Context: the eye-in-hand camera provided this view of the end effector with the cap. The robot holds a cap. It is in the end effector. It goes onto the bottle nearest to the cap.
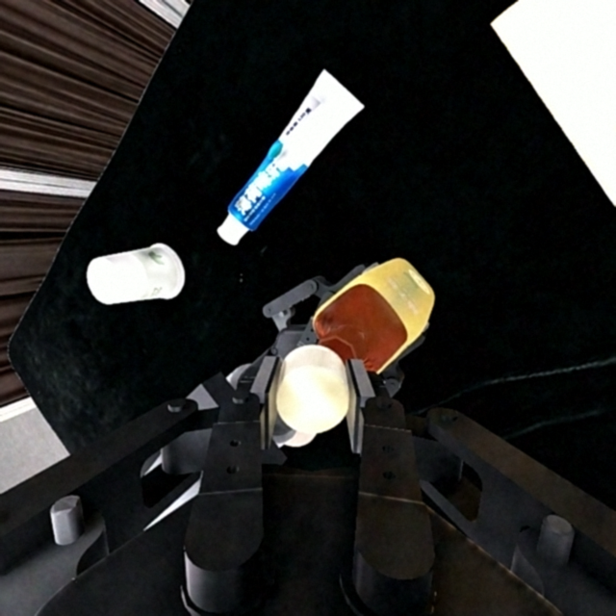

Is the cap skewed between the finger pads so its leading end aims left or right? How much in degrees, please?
0°
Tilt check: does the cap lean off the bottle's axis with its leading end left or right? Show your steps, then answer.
Leading end at (313, 375)
20 mm back along its center line: (313, 395)
If it were straight, that would be at (295, 393)
The difference has a component of 16.3 px right
At about 2.26 px/mm, that's 16.3 / 2.26 = 7.2 mm
Its back end leans asin(7.2 / 20) = 21° that way, so its leading end points left
So: left
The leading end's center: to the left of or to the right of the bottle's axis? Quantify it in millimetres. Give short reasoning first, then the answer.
Leading end at (313, 375), bottle at (335, 358)
Gap along the axis ≈ 18.9 mm
Pushed straight on, it lands at (327, 361)
Its miss has a component of 7.9 px left
Scale that way ≈ 1.87 px/mm
Offset = 7.9 / 1.87 = 4.2 mm
So: 4.2 mm left
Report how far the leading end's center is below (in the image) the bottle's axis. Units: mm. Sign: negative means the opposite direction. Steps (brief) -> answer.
Leading end at (313, 375), bottle at (335, 358)
Gap along the axis ≈ 18.9 mm
Pushed straight on, it lands at (327, 361)
Its miss has a component of 4.1 px toward the bottom of the picture
Scale that way ≈ 1.84 px/mm
Offset = 4.1 / 1.84 = 2.2 mm
So: 2.2
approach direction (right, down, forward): [0.39, -0.20, 0.90]
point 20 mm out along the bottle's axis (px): (321, 373)
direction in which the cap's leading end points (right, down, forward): [0.03, -0.23, 0.97]
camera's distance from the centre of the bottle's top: 18.0 cm
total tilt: 21°
